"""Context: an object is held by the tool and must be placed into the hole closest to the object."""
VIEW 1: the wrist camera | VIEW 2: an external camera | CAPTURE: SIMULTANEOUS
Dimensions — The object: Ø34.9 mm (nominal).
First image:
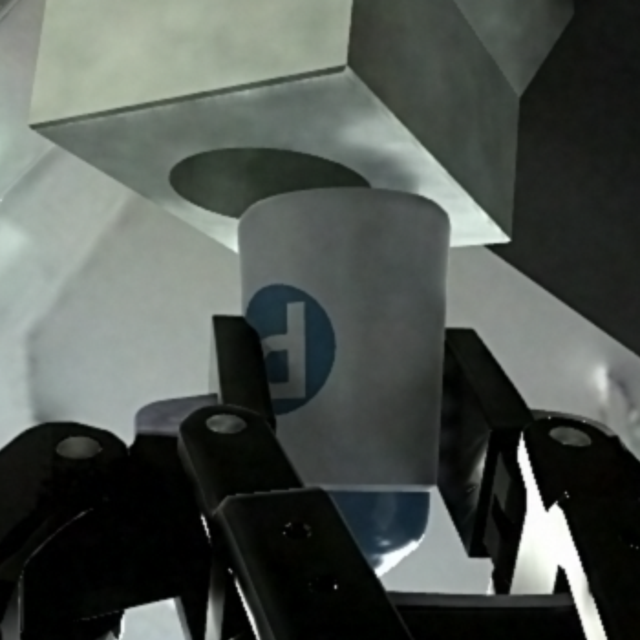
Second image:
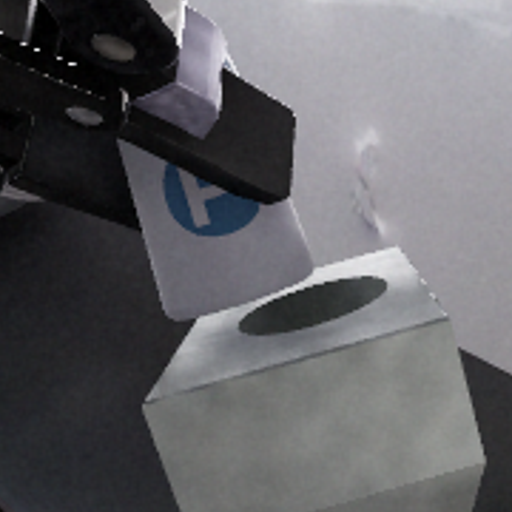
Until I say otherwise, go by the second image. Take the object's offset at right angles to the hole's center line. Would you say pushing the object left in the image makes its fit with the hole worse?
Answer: Yes
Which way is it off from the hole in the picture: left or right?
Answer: Left
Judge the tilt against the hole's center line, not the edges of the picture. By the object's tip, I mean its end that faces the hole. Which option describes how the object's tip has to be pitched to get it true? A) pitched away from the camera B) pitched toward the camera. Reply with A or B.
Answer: A
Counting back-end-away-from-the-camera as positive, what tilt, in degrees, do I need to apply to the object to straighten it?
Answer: -7 degrees
